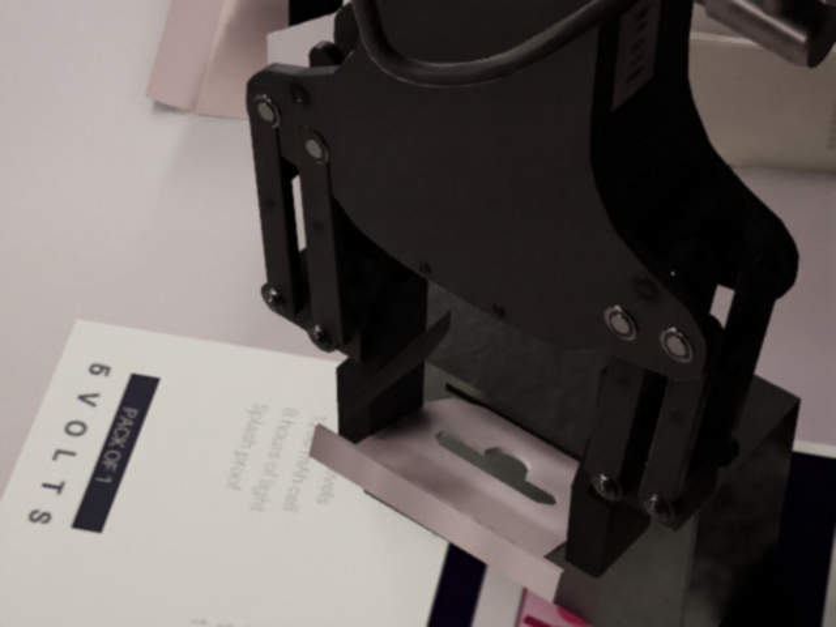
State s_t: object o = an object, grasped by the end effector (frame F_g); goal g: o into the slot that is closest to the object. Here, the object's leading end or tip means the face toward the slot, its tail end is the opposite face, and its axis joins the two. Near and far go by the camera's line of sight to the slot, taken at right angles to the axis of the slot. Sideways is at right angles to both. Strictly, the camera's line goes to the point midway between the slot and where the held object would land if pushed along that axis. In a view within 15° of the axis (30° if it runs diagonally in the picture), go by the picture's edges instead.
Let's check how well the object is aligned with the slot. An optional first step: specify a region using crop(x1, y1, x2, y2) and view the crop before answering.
crop(360, 250, 710, 600)
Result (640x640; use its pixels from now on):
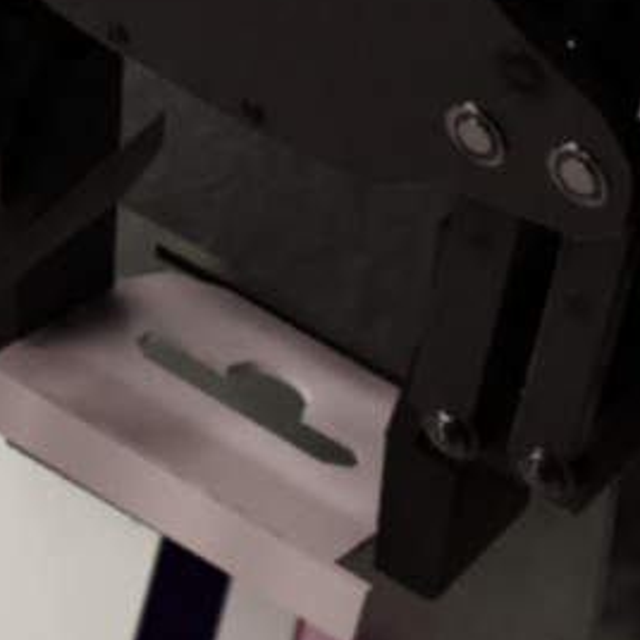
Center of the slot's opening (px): (324, 342)
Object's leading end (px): (326, 352)
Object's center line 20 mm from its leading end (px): (210, 428)
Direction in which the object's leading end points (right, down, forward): [0.58, -0.32, 0.75]
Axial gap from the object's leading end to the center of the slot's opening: 0.6 mm
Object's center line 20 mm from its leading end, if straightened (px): (204, 475)
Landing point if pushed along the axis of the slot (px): (329, 349)
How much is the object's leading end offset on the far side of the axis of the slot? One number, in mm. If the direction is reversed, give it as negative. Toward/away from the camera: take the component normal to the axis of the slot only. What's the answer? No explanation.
0.0
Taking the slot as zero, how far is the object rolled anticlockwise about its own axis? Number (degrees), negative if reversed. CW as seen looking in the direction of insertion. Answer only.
-0.8
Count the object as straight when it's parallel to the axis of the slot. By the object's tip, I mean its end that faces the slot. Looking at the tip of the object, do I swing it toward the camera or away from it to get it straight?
Toward
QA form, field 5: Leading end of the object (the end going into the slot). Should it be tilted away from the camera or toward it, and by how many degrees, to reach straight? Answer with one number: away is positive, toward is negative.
-14.7°
